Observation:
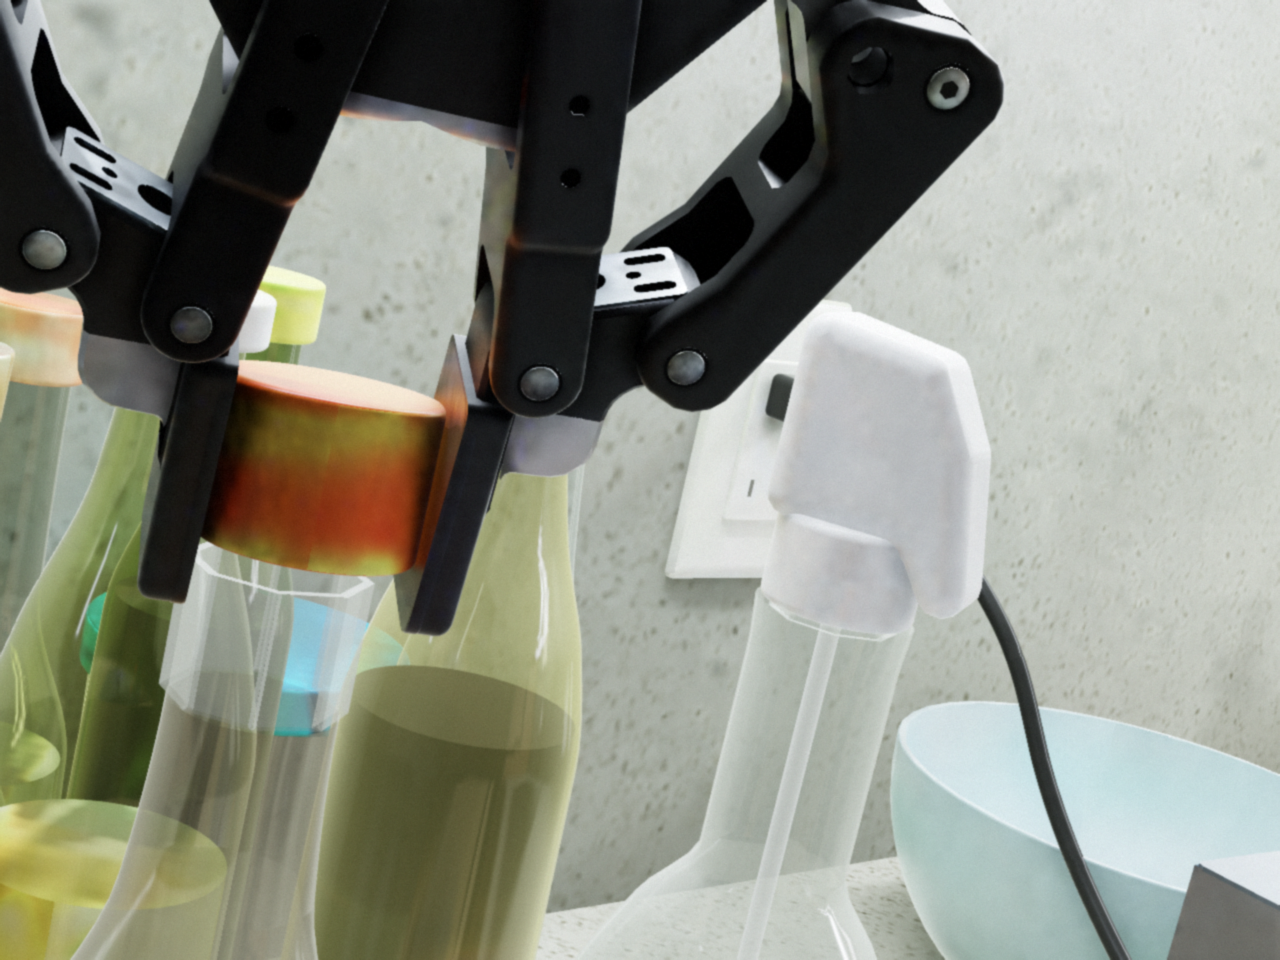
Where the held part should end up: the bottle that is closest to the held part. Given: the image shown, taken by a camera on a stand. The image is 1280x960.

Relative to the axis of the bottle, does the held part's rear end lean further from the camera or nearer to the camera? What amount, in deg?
further, 2.3°
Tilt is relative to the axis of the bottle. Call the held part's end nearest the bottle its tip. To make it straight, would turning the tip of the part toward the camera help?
No
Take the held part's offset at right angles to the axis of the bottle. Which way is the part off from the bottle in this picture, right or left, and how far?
Right, 3 mm
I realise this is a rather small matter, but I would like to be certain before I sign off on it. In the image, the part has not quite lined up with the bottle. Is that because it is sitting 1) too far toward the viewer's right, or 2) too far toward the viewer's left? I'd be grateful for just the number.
1
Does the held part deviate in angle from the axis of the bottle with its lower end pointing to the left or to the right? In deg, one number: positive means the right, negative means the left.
0.3
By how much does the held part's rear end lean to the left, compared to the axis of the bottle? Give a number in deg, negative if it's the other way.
0.3
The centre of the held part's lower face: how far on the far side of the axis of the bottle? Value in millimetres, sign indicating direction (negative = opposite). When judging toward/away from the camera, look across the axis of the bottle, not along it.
3
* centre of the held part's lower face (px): (303, 546)
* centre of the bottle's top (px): (280, 567)
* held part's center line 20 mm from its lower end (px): (330, 404)
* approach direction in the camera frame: [-0.22, 0.96, 0.18]
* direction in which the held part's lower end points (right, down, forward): [-0.21, 0.97, 0.15]
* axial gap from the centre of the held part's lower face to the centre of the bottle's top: 3 mm
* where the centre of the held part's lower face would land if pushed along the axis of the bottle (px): (299, 564)
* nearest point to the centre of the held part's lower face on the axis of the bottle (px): (283, 549)
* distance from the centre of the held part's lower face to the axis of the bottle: 4 mm
